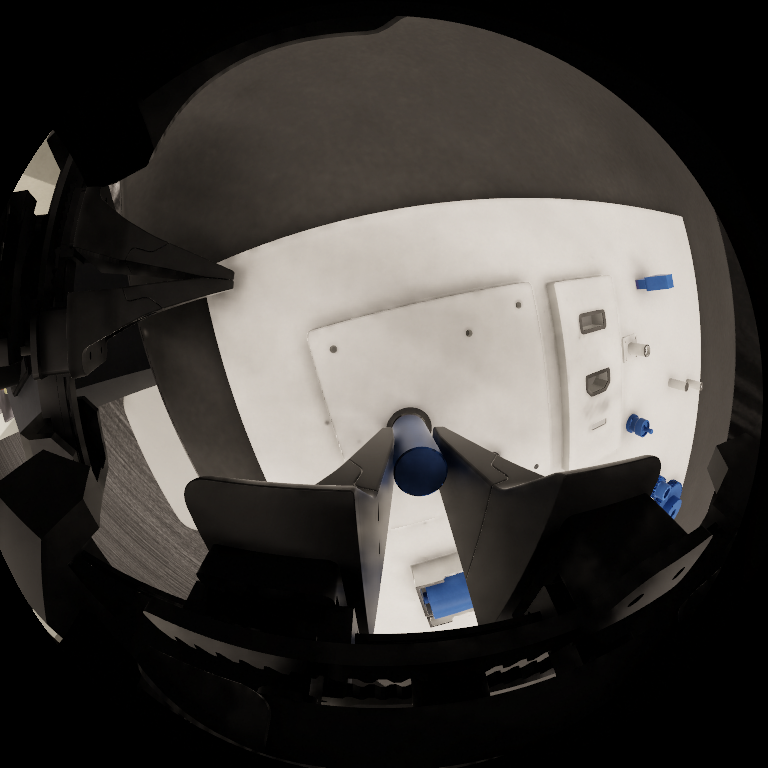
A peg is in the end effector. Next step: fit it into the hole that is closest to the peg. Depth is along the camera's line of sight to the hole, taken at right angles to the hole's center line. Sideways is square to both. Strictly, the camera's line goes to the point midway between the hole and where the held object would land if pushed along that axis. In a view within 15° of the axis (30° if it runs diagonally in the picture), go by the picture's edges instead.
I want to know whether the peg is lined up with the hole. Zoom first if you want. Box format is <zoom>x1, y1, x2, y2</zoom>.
<zoom>350, 400, 470, 520</zoom>
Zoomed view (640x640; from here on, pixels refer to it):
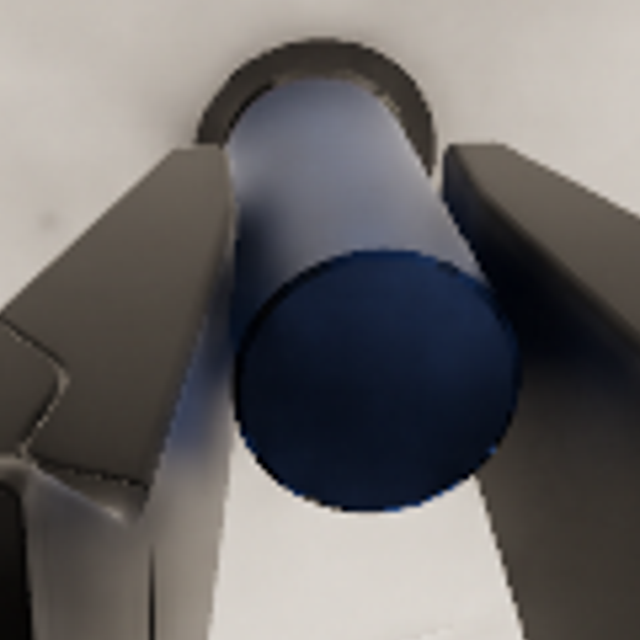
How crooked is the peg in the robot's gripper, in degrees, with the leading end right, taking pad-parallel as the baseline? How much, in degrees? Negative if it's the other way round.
+1
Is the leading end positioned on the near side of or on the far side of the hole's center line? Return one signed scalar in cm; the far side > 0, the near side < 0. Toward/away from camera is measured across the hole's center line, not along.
-0.02
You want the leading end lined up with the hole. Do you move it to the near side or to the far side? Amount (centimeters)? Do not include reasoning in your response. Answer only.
0.02 cm to the far side
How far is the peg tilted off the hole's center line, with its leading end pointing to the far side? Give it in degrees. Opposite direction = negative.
+8
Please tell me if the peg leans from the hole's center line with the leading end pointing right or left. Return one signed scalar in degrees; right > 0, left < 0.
+2
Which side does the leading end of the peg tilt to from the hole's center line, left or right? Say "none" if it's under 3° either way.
none
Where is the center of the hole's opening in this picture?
(315,158)
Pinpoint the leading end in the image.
(316,166)
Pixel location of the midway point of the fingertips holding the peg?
(315,215)
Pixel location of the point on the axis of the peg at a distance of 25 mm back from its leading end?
(343,257)
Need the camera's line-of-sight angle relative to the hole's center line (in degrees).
23
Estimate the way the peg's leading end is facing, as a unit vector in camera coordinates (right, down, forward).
[0.01, -0.09, 1.00]
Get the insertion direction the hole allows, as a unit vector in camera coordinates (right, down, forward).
[-0.08, -0.20, 0.98]
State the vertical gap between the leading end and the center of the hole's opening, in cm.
0.22
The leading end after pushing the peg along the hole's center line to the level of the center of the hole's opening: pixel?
(312,157)
